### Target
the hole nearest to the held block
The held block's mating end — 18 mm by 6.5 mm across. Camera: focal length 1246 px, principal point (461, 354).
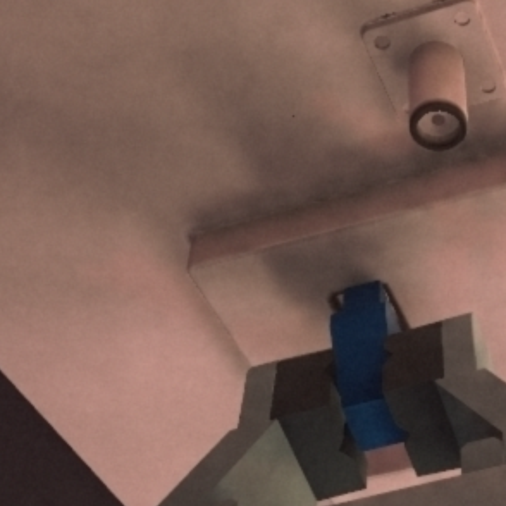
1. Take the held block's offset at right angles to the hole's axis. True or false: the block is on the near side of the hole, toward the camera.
True

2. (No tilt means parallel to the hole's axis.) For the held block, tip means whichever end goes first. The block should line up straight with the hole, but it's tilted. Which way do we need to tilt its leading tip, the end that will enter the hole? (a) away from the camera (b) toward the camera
b

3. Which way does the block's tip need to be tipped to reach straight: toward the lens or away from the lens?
Toward the lens, by 11°.

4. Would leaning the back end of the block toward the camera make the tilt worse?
Yes
